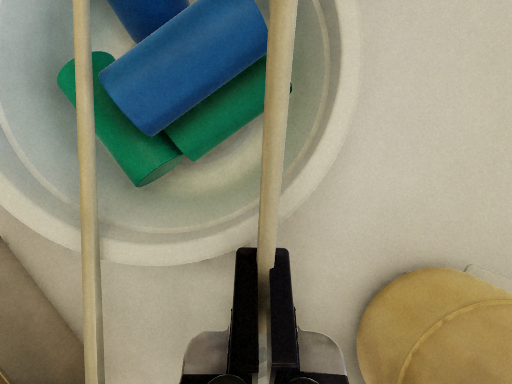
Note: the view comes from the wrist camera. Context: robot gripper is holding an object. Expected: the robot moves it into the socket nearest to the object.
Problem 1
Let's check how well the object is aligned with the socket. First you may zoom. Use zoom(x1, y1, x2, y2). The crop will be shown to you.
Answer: zoom(200, 274, 310, 384)
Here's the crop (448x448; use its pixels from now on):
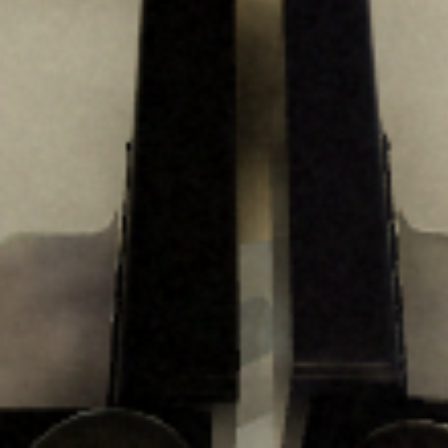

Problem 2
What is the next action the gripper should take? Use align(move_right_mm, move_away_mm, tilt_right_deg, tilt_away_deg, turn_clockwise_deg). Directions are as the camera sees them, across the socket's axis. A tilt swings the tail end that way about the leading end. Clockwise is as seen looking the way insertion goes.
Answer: align(0.6, -0.1, -1, 9, -21)

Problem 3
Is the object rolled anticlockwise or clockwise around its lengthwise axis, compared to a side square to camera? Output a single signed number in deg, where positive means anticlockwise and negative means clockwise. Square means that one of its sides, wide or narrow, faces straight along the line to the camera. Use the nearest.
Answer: +10
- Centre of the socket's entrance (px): (247, 331)
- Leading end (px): (247, 222)
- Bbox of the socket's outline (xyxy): [202, 292, 293, 372]
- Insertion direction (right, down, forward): [-0.03, 0.92, 0.40]
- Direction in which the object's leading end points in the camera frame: [-0.03, 0.84, 0.54]
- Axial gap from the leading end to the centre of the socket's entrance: 15 mm
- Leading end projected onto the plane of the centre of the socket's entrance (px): (241, 329)
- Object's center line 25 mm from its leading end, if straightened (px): (258, 10)
